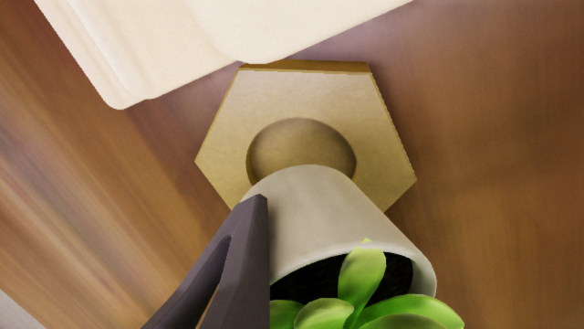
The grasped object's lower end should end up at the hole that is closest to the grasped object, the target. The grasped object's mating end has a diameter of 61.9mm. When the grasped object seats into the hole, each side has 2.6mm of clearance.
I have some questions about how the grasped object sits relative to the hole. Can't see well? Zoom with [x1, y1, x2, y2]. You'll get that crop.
[140, 19, 450, 329]
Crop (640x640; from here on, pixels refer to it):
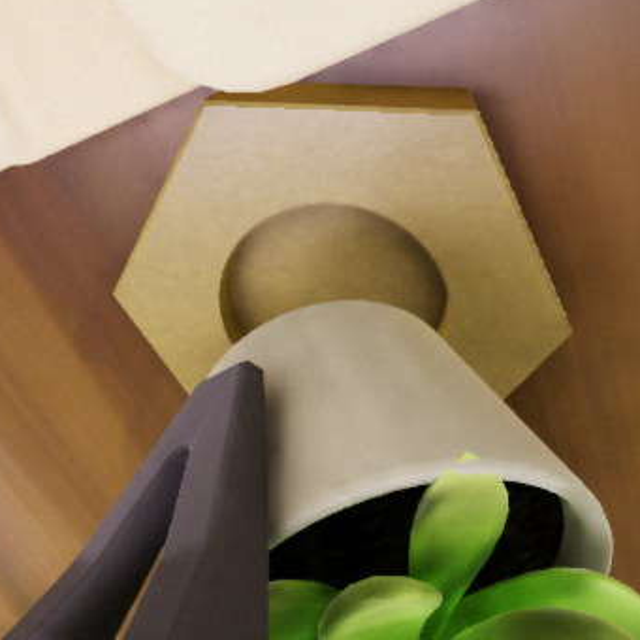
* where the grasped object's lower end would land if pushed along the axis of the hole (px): (348, 311)
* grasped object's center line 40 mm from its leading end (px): (383, 567)
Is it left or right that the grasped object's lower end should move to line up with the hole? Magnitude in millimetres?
left, 4.7 mm
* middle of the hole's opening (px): (331, 313)
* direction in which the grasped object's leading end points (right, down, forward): [-0.22, -0.51, 0.83]
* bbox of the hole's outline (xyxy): [218, 203, 448, 405]
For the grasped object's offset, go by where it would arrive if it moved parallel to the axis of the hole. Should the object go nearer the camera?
No
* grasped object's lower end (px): (327, 410)
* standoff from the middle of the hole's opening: 44.3 mm
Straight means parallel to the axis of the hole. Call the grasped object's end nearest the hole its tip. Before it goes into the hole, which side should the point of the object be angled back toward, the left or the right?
It should be angled back toward the right.
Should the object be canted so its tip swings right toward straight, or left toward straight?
Right
